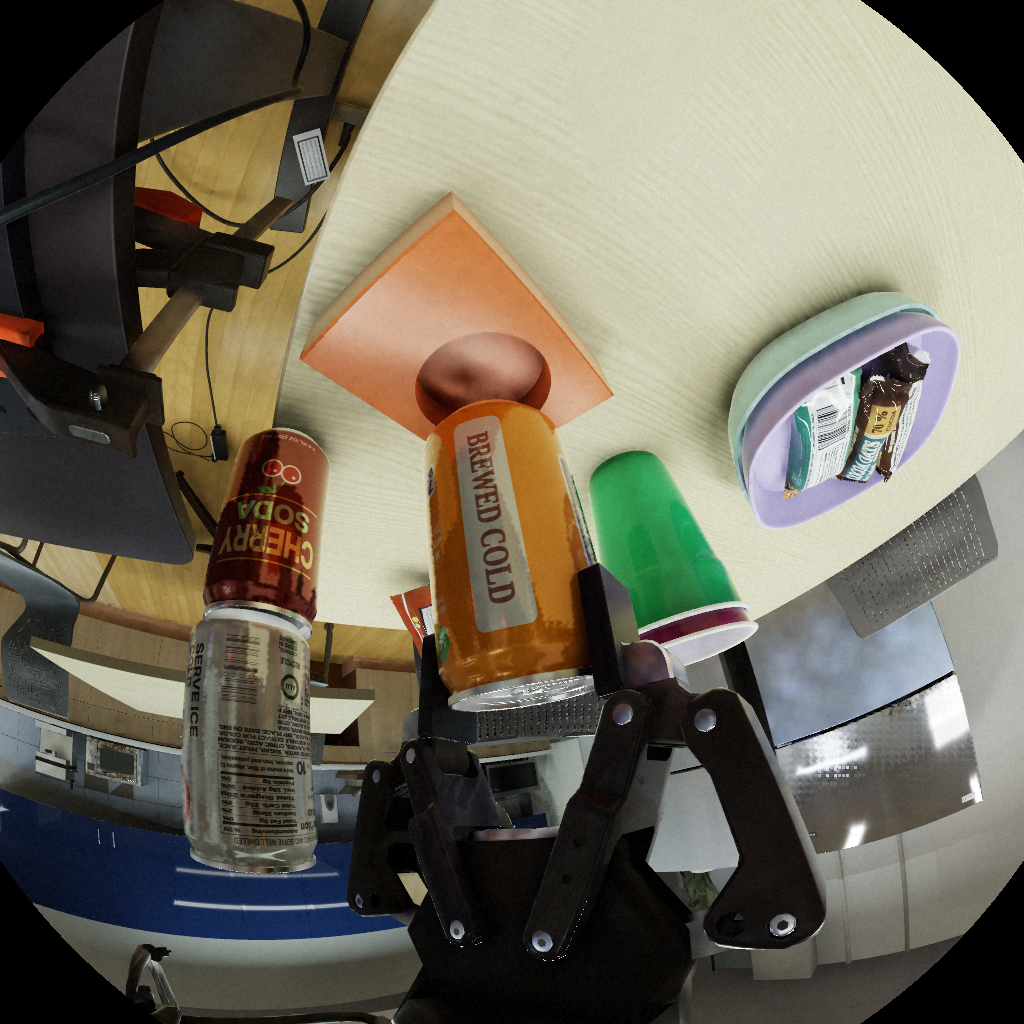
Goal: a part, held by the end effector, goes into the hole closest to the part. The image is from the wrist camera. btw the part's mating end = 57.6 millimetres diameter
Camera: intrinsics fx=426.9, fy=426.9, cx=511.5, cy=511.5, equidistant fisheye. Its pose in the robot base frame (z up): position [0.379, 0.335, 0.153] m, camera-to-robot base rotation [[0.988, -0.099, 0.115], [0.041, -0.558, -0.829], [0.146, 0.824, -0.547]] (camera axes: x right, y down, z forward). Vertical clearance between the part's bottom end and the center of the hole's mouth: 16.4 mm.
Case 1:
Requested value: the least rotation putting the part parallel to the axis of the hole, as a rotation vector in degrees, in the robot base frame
[-1, -1, 0]
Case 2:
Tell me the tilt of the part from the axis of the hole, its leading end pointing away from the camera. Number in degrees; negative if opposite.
-1
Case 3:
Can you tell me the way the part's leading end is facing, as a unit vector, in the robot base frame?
[-0.02, 0.02, -1.00]
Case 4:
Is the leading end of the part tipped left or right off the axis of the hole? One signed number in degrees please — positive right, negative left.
-1
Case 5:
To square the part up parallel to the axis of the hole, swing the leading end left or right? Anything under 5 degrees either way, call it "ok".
ok
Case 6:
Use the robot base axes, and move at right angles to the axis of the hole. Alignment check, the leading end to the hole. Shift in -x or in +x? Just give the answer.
-x
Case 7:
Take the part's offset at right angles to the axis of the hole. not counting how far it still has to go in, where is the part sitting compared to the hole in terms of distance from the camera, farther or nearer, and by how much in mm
farther, 13.6 mm
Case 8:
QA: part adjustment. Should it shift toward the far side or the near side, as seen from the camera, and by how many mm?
Near side, 13.6 mm
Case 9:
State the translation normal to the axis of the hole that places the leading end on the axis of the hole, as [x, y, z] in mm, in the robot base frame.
[-0.7, 13.6, 0.0]
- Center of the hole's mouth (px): (483,389)
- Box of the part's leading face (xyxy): [434, 397, 544, 473]
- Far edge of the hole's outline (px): (491,436)
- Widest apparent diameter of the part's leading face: 111 px
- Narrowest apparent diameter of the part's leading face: 74 px
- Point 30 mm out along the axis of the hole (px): (491,439)
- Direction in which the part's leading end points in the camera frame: [-0.16, -0.84, 0.53]
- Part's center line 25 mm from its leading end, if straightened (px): (497,484)
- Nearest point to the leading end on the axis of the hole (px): (488,415)
